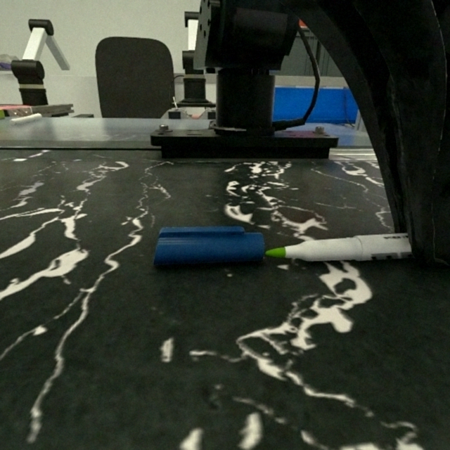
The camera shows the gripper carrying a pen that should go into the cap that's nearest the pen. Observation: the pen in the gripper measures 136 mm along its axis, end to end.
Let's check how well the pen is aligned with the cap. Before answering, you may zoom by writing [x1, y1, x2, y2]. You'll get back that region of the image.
[240, 190, 340, 290]
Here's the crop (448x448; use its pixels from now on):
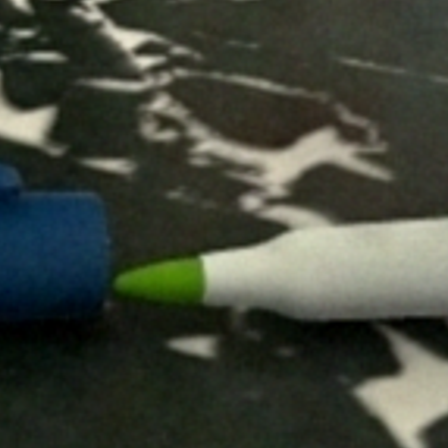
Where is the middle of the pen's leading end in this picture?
[114, 285]
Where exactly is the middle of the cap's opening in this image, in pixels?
[95, 253]
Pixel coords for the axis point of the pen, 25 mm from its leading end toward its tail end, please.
[389, 269]
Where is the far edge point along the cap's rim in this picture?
[83, 254]
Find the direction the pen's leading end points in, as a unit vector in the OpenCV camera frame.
[-0.99, 0.05, -0.10]
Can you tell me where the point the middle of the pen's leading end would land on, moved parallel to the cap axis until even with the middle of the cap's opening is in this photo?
[99, 285]
